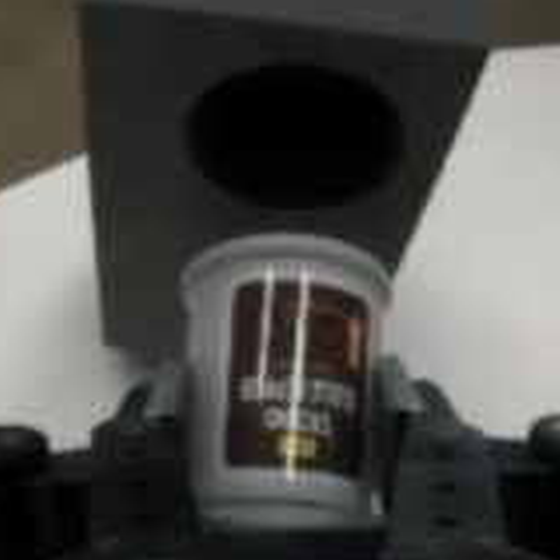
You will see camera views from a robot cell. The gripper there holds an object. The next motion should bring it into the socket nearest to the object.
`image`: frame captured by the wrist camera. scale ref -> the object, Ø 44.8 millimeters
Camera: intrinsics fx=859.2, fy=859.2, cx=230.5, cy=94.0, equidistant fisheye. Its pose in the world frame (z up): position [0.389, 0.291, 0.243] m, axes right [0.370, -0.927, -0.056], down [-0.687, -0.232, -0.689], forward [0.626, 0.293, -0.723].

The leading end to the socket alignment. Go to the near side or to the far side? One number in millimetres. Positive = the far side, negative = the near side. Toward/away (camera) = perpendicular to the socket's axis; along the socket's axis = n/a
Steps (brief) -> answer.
Leading end at (287, 285), socket at (294, 144)
Gap along the axis ≈ 18.8 mm
Pushed straight in, it lands at (291, 214)
Its miss has a component of 70.3 px to the far side
Scale that way ≈ 2.85 px/mm
Offset = 70.3 / 2.85 = 24.7 mm
=> -24.7
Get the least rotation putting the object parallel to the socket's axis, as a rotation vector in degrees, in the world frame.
[-1, 3, 0]
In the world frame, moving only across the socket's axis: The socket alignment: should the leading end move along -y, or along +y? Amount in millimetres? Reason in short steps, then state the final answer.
Move right ≈ 0.0 mm, along [0.29, -0.96, -0.03]
Move to the far side ≈ -24.6 mm, along [-0.01, 0.03, -1.00]
y: 0.0 × -0.96 + -24.6 × 0.03 = -0.7 mm
=> -y, 0.7 mm
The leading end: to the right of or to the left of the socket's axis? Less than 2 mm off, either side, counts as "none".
none
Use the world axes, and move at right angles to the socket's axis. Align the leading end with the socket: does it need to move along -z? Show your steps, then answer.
Move right ≈ 0.0 mm, along [0.29, -0.96, -0.03]
Move to the far side ≈ -24.6 mm, along [-0.01, 0.03, -1.00]
z: 0.0 × -0.03 + -24.6 × -1.0 = 24.6 mm
=> No
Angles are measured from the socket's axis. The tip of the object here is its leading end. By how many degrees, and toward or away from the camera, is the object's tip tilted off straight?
3 degrees, toward the camera.
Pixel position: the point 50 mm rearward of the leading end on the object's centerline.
(274, 516)
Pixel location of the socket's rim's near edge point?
(297, 64)
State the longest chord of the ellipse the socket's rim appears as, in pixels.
221 px
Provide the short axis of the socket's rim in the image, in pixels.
145 px
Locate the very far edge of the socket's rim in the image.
(291, 209)
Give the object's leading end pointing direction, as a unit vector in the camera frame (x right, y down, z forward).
[0.08, -0.76, 0.64]
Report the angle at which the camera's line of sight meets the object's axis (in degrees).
62°
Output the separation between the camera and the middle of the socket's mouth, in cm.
17.5 cm
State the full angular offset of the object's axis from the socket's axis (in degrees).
3°
